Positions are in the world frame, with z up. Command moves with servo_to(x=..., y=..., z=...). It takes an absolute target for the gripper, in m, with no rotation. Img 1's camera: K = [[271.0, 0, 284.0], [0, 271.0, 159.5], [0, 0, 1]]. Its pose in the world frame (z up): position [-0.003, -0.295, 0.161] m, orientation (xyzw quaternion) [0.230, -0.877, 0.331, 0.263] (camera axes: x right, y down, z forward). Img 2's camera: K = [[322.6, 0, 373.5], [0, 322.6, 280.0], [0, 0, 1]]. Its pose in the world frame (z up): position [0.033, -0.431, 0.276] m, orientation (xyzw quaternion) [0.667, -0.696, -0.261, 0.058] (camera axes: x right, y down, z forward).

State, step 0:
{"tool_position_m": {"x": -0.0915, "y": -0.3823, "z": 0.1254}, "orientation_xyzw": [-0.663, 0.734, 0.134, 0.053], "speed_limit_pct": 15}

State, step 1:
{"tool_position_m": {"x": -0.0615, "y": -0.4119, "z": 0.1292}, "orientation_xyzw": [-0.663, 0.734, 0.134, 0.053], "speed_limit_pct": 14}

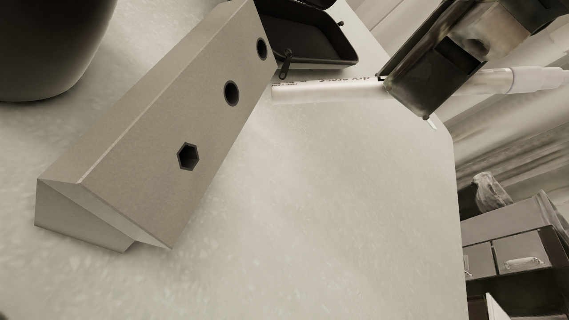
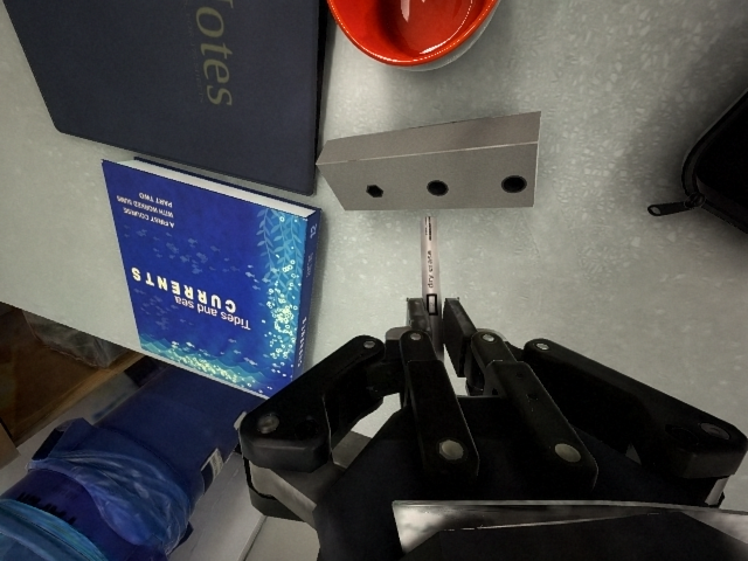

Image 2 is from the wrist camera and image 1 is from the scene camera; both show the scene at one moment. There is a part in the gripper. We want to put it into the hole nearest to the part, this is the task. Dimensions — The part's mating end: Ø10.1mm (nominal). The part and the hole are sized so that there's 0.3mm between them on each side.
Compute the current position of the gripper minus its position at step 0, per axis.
{"x": 0.0300, "y": -0.0296, "z": 0.0038}

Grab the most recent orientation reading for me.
[-0.663, 0.734, 0.134, 0.053]

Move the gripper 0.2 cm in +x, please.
servo_to(x=-0.0595, y=-0.4119, z=0.1292)

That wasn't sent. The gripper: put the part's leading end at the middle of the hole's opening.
servo_to(x=-0.0466, y=-0.4157, z=0.1106)
